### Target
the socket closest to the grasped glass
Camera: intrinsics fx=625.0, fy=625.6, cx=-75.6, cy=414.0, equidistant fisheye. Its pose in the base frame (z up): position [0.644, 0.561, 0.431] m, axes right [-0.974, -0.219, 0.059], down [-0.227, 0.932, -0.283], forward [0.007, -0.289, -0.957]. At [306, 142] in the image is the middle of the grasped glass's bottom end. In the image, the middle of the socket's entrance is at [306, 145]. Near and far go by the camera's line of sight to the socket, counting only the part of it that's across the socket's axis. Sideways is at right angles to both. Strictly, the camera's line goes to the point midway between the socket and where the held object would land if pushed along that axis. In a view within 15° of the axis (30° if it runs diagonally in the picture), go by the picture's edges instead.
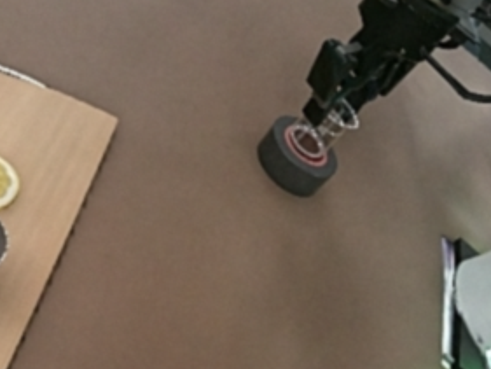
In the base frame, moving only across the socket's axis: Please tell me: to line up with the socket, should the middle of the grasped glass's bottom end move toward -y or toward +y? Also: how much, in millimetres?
Unclear from this view: probably between 1.0 mm -y and 10.0 mm +y. I'd look again from closer, or from another side.

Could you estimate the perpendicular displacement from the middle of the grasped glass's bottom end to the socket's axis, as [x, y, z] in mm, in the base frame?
[-1.7, 1.2, 0.0]

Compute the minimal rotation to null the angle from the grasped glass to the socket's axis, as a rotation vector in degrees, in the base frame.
[1, 1, 0]

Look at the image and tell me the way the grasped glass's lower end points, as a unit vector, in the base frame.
[0.01, -0.02, -1.00]

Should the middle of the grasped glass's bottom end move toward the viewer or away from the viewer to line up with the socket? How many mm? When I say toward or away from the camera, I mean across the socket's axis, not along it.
Hard to tell from this view: somewhere between 13.0 mm toward and 2.0 mm away. I'd look again from closer, or from another side.

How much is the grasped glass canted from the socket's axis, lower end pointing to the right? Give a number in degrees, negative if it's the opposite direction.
-1.1

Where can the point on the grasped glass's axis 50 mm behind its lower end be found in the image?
[331, 113]

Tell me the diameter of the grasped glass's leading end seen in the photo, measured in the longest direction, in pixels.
39 px

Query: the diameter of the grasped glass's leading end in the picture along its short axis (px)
20 px

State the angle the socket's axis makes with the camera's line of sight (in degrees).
56.0 deg

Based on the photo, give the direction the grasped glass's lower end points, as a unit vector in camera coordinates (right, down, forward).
[-0.06, 0.26, 0.96]

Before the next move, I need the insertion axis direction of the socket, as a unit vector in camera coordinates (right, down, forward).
[-0.06, 0.28, 0.96]

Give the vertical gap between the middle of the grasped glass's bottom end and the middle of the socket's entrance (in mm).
2.3 mm

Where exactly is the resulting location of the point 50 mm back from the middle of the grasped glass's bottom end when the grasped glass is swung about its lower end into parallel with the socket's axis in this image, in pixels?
[330, 112]

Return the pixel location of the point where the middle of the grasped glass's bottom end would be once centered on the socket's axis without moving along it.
[307, 143]

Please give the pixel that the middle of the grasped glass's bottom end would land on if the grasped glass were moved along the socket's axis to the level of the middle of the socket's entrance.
[305, 143]
